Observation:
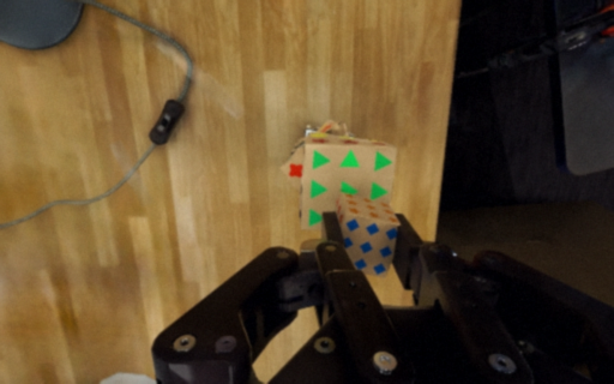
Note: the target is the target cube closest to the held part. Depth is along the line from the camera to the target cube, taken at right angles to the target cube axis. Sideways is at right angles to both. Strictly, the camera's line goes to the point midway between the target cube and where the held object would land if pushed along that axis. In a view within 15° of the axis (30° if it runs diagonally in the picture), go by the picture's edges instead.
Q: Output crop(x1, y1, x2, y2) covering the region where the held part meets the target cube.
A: crop(230, 70, 430, 270)
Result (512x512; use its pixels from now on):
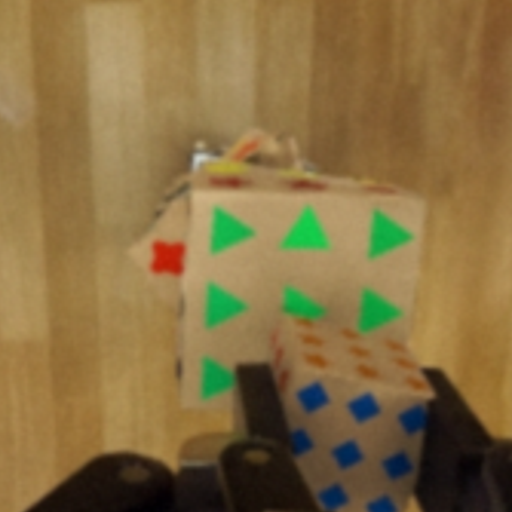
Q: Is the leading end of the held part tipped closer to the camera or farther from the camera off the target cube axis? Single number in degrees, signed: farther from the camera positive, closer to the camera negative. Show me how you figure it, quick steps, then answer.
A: Leading end at (323, 386)
30 mm back along its center line: (348, 453)
If it were straight, that would be at (343, 443)
The difference has a component of 11.3 px farther from the camera
At about 4.88 px/mm, that's 11.3 / 4.88 = 2.3 mm
Its rear end leans asin(2.3 / 30) = 4° that way, so its leading end points closer to the camera
Answer: -4
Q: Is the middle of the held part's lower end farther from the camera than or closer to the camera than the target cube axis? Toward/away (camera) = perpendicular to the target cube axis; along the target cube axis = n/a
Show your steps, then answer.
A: Leading end at (323, 386), target cube at (299, 308)
Gap along the axis ≈ 16.6 mm
Pushed straight on, it lands at (315, 362)
Its miss has a component of 56.4 px farther from the camera
Scale that way ≈ 3.96 px/mm
Offset = 56.4 / 3.96 = 14.2 mm
Answer: farther
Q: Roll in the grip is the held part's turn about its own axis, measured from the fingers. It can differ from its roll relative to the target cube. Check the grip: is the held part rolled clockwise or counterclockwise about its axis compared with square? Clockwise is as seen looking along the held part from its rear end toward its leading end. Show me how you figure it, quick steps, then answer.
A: Across its leading end, its midline runs from (259, 371) to (387, 402)
Square in the fingers, that would run from (257, 385) to (390, 388)
So it's rolled about 13° clockwise
Answer: clockwise
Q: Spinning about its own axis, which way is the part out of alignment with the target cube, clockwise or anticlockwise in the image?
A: It's out clockwise.
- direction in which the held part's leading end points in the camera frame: [-0.01, -0.33, 0.94]
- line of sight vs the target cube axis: 16°
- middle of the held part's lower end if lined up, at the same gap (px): (306, 328)
